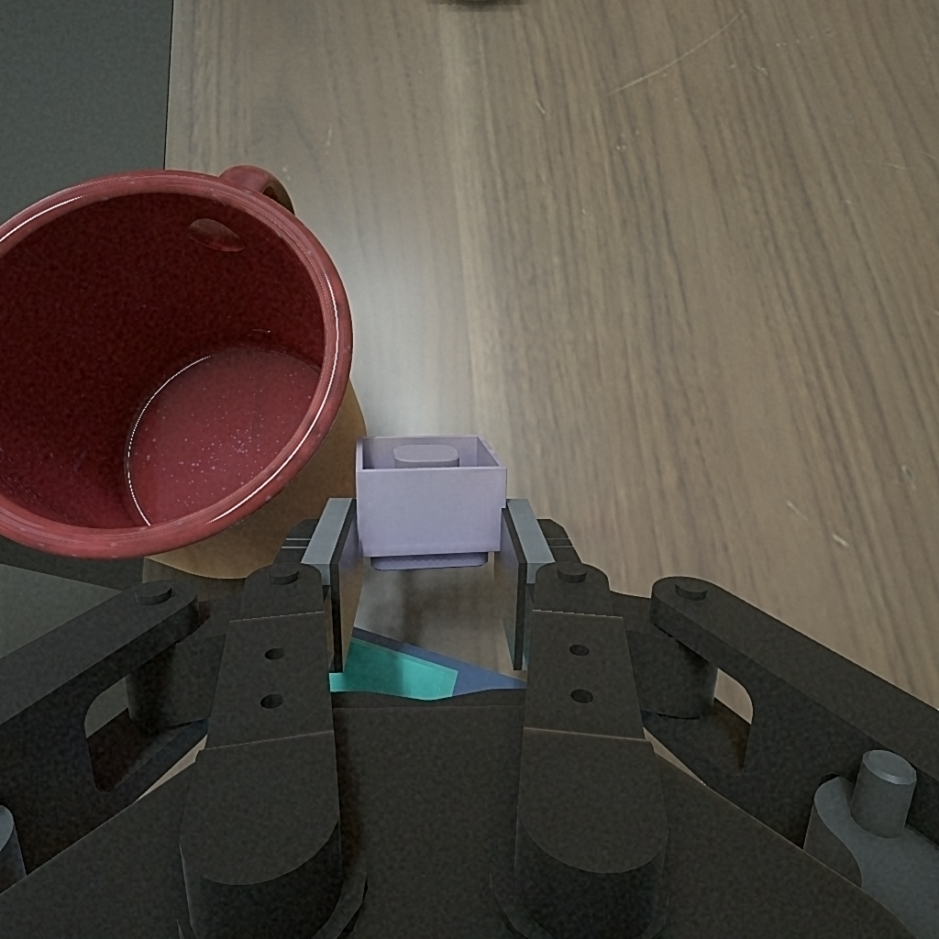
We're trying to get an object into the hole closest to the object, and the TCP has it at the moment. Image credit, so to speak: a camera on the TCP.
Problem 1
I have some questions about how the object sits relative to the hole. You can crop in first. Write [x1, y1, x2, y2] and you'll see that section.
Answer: [120, 410, 630, 920]
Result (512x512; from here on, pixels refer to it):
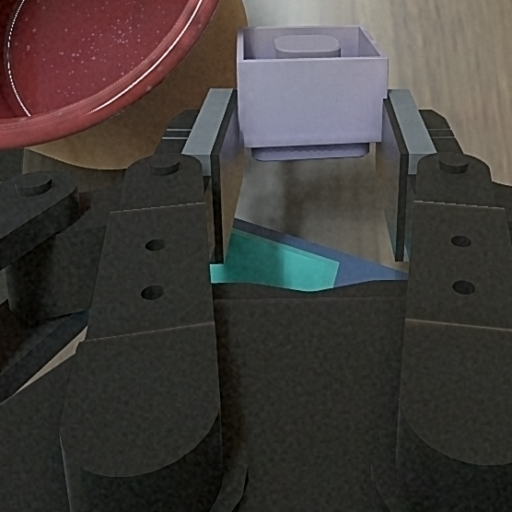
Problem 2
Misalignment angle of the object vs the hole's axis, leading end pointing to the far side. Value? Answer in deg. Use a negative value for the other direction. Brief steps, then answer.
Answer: If it were straight, the object would be seen about 76° from end-on
It's seen about 68° from end-on
Its tail end leans 76 - 68 = 8° to the near side, so its leading end points to the far side
=> 8
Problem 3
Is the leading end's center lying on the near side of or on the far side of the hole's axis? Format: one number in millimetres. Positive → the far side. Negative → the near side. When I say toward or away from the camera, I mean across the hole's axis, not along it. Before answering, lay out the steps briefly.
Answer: Leading end at (307, 137), hole at (250, 269)
Gap along the axis ≈ 31.1 mm
Pushed straight in, it lands at (272, 256)
Its miss has a component of 19.1 px to the far side
Scale that way ≈ 1.85 px/mm
Offset = 19.1 / 1.85 = 10.3 mm
=> 10.3
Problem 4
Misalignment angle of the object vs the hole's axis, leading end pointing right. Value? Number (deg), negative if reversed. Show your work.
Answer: Leading end at (307, 137)
20 mm back along its center line: (307, 57)
If it were straight, that would be at (330, 58)
The difference has a component of 22.4 px left
At about 4.27 px/mm, that's 22.4 / 4.27 = 5.2 mm
Its tail end leans asin(5.2 / 20) = 15° that way, so its leading end points right
=> 15
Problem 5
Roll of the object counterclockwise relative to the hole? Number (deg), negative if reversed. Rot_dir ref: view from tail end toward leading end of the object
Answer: 16
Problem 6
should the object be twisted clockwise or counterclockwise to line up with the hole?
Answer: clockwise
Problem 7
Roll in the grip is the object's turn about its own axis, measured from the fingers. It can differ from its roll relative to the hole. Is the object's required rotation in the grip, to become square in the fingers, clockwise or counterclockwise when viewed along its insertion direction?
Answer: Clockwise
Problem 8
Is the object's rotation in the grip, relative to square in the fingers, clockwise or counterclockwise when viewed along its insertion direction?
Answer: Counterclockwise
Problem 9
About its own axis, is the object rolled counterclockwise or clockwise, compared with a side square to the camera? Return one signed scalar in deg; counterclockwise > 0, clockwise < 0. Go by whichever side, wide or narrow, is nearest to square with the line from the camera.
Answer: 5
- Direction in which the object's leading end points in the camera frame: [-0.02, 0.96, 0.27]
